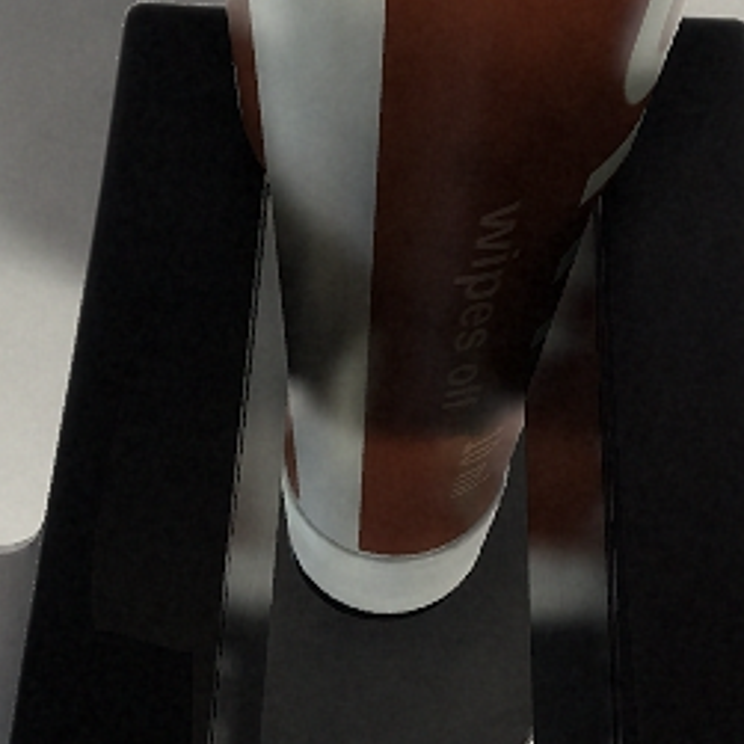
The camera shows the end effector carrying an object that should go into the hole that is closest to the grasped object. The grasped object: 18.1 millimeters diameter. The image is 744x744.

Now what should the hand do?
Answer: Swing the object's tail end 6° away from the camera, pivoting on its leading end. Move the object 3.6 mm away from the camera. Then slide it straight in.
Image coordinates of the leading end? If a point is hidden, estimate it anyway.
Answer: (386, 518)
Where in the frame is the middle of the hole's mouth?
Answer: (382, 532)
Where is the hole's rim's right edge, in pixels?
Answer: (475, 542)
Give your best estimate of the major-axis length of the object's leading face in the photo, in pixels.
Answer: 197 px
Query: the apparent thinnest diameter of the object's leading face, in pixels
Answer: 187 px
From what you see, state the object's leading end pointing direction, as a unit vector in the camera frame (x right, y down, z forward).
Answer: [0.01, 0.24, 0.97]
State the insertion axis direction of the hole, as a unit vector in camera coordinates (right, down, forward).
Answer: [0.00, 0.34, 0.94]
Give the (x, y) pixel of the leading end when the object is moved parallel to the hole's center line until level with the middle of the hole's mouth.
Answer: (381, 565)
